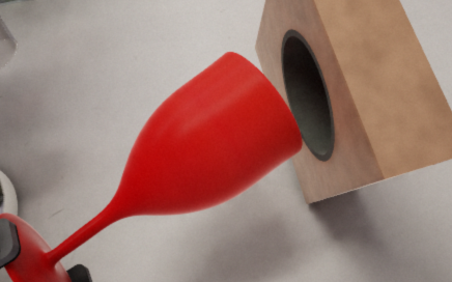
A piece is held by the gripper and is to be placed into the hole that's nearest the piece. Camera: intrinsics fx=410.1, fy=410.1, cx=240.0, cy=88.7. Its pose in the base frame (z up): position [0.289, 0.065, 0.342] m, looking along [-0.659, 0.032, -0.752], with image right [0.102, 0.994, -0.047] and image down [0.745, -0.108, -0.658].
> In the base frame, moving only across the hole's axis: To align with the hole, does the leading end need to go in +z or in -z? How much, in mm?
-z, 3.7 mm
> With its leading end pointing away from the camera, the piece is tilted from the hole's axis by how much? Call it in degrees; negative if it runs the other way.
7
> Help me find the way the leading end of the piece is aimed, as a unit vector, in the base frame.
[-0.52, 0.84, 0.12]
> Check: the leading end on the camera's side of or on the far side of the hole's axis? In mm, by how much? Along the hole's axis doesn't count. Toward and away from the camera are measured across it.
Can't tell exactly from this view: somewhere between 4.0 mm to the camera's side and 6.0 mm to the far side. A closer look or another angle would help.
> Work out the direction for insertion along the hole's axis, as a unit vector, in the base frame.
[-0.18, 0.98, 0.00]
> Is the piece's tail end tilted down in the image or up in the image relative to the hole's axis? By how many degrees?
down, 21°
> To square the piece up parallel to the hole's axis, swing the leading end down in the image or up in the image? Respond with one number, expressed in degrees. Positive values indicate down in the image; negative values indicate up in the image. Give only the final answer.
21
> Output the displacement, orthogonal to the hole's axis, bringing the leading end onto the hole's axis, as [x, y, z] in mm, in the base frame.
[0.7, 0.1, -3.7]
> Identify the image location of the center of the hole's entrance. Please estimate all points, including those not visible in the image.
[304, 95]
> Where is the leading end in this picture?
[260, 103]
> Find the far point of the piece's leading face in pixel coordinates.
[245, 109]
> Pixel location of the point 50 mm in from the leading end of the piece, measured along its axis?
[201, 146]
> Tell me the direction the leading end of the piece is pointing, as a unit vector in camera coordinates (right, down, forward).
[0.78, -0.56, 0.28]
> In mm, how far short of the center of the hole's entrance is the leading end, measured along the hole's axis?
32.1 mm
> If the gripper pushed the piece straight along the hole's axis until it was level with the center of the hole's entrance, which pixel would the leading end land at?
[304, 91]
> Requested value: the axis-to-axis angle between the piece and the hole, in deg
22°
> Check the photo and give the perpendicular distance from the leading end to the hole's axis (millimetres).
3.8 mm
